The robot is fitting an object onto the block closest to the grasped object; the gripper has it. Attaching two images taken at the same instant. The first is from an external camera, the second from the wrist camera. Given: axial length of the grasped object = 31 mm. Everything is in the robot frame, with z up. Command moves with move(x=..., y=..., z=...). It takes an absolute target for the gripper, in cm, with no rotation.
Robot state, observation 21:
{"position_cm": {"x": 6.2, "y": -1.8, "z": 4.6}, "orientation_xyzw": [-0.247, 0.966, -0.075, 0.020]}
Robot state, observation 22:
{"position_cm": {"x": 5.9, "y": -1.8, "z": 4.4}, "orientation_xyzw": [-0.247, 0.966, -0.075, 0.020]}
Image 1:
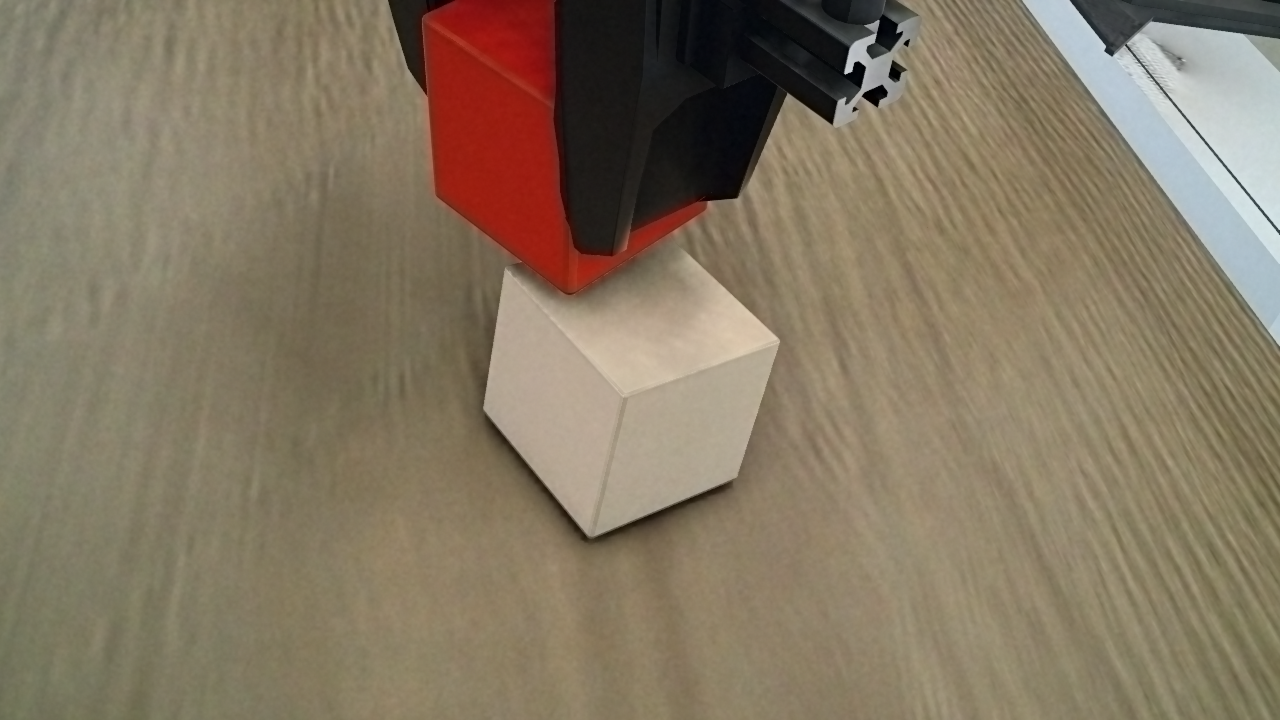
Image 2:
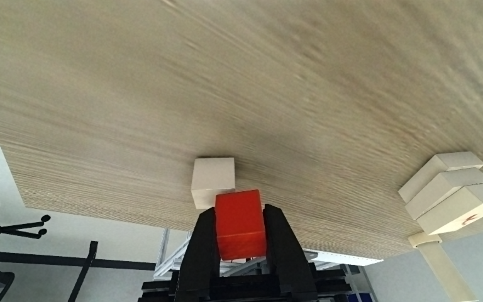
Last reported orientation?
[-0.247, 0.966, -0.075, 0.020]
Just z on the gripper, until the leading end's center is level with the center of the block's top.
move(x=5.9, y=-1.8, z=3.9)
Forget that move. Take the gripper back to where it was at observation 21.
move(x=6.2, y=-1.8, z=4.6)
